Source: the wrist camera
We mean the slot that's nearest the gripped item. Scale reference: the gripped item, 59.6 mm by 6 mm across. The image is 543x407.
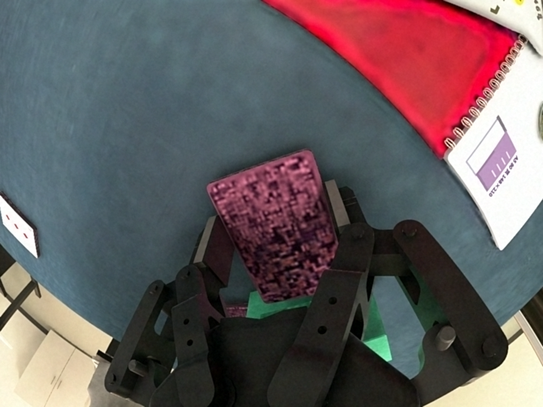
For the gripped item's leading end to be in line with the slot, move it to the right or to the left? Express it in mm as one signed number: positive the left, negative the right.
+10
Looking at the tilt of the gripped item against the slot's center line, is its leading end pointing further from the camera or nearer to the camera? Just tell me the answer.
nearer
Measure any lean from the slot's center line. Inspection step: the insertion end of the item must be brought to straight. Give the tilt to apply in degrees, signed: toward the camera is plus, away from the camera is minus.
-3°
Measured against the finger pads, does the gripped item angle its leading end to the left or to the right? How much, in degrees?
0°
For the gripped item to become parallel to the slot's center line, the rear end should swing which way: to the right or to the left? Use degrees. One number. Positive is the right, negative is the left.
-7
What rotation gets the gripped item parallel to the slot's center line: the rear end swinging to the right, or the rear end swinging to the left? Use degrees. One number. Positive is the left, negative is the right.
+7
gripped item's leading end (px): [306, 293]
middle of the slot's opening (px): [299, 309]
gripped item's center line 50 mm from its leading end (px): [281, 231]
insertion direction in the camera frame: [0.44, 0.81, 0.38]
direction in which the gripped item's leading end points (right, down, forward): [0.35, 0.88, 0.32]
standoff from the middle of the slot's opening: 13 mm
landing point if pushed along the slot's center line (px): [312, 303]
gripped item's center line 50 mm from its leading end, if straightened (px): [273, 238]
